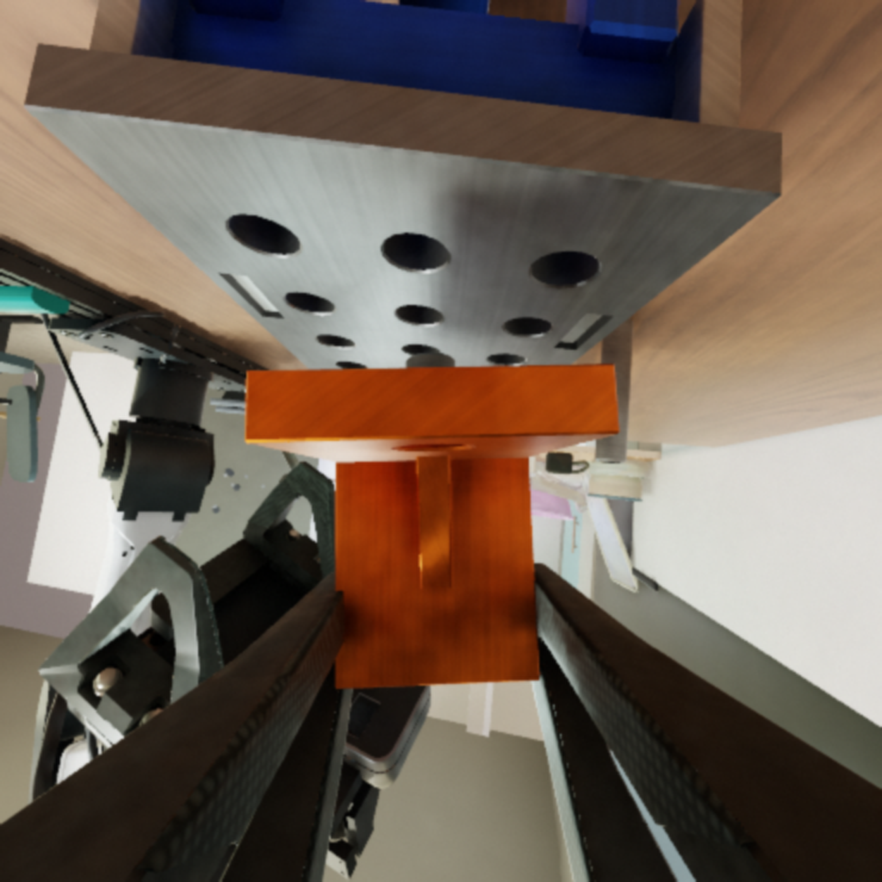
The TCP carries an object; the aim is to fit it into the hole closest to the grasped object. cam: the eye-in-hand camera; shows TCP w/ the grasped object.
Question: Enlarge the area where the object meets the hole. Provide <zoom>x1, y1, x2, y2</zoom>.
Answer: <zoom>320, 150, 680, 510</zoom>
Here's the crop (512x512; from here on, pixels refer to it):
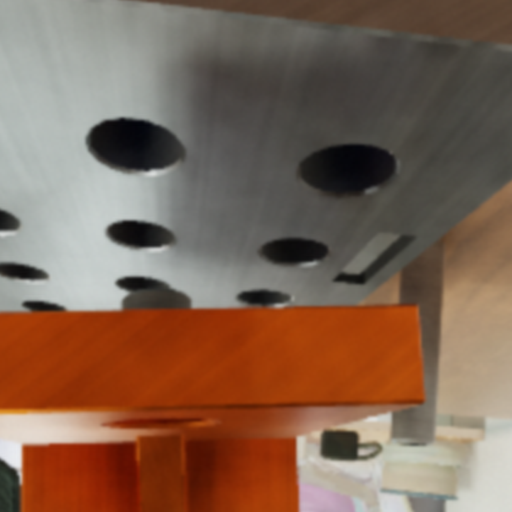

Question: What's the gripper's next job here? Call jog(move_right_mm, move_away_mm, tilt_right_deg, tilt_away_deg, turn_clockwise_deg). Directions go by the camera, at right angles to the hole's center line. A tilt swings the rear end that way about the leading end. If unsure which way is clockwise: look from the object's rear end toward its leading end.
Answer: jog(-3.2, 6.6, -7, 1, 0)

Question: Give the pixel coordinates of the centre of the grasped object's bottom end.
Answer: (156, 298)

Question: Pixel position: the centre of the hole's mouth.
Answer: (141, 236)

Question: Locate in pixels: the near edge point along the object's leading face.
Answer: (158, 286)

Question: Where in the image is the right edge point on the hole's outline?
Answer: (175, 241)

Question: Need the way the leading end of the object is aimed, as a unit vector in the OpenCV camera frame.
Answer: [-0.03, -0.99, 0.10]

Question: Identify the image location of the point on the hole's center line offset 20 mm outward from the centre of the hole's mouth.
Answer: (127, 363)

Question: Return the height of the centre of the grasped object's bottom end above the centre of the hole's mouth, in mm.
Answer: 11.4

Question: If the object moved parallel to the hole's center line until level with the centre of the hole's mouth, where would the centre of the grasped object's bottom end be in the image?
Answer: (164, 221)

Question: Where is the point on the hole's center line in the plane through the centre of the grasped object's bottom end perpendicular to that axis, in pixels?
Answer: (133, 308)
